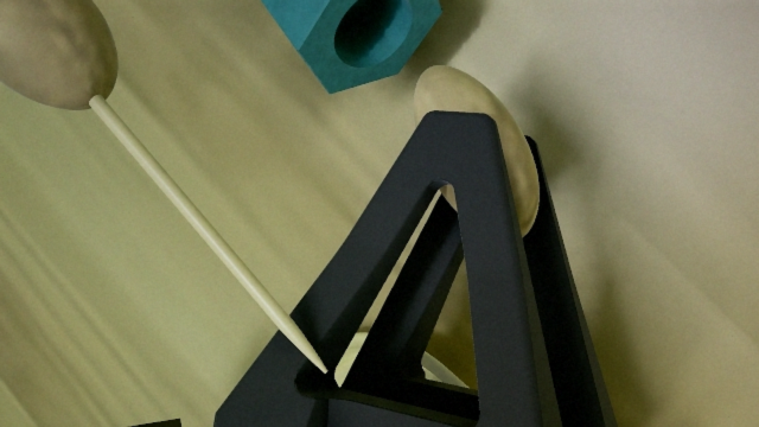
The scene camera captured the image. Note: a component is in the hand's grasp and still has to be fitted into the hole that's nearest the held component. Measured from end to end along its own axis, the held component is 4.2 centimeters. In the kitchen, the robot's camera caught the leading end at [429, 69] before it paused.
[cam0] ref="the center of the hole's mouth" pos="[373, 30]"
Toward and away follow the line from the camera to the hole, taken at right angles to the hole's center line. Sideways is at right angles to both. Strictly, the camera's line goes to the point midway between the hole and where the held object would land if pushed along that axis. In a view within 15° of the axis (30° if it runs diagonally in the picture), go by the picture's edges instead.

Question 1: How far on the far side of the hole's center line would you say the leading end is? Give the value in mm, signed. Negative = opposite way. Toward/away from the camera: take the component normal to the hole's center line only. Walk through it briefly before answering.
Leading end at [429, 69], hole at [373, 30]
Gap along the axis ≈ 22.9 mm
Pushed straight in, it lands at [378, 7]
Its miss has a component of 14.8 px nearer to the camera
Scale that way ≈ 2.75 px/mm
Offset = 14.8 / 2.75 = 5.4 mm
Answer: -5.4

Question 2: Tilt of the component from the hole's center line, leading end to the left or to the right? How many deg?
10° right

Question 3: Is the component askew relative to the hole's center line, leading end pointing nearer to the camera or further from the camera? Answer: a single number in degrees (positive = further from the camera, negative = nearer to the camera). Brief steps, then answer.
If it were straight, the component would be seen about 55° from end-on
It's seen about 71° from end-on
Its tail end leans 71 - 55 = 16° further from the camera, so its leading end points nearer to the camera
Answer: -16

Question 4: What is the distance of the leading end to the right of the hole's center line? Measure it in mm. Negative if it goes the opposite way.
4.3

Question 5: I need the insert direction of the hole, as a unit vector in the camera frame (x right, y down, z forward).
[-0.50, -0.73, 0.48]

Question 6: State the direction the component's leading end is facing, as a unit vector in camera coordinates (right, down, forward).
[-0.44, -0.88, 0.20]

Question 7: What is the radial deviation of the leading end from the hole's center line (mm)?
6.9
